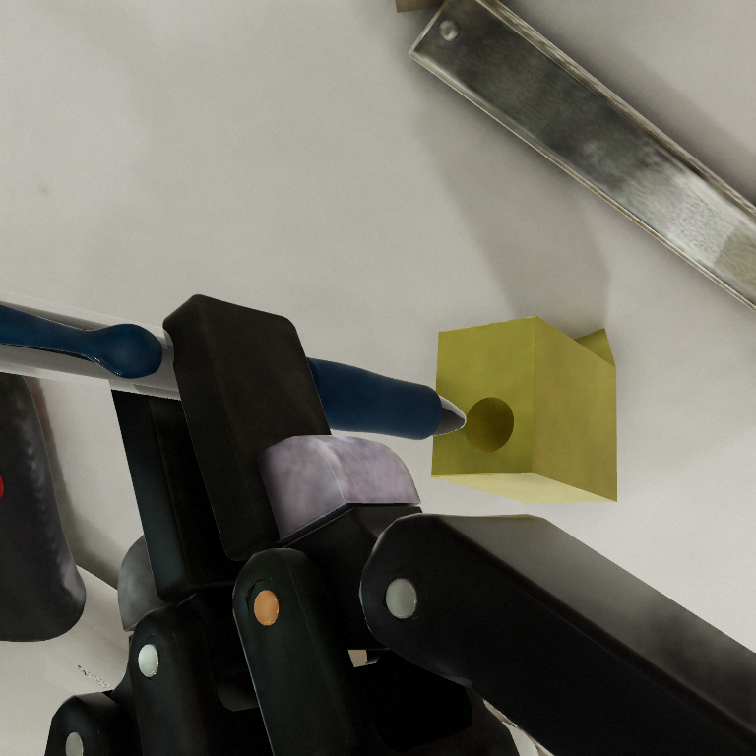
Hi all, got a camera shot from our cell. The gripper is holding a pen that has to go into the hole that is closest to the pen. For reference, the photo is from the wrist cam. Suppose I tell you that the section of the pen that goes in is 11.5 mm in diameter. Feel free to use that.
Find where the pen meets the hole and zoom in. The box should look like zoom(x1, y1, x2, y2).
zoom(360, 340, 550, 530)
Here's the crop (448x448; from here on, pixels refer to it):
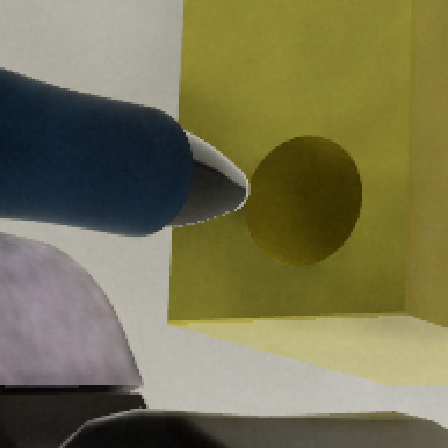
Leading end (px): x=232, y=189
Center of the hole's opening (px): x=302, y=200
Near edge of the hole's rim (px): x=357, y=221
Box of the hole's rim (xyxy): [245, 135, 362, 266]
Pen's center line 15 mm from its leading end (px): x=142, y=172
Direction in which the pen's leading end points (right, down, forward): [0.59, 0.14, 0.79]
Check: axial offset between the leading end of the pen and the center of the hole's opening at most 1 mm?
Yes
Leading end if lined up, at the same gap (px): x=297, y=198
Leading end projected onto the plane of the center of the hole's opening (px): x=237, y=191
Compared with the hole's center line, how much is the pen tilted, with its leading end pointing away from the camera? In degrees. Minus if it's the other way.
+3
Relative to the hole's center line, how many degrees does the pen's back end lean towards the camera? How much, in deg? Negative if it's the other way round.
+3
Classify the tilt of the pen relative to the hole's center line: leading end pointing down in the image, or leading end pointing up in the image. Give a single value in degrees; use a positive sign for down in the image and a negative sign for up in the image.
-5
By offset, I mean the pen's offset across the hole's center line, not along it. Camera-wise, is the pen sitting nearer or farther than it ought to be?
farther
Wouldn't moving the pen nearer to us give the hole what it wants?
Yes
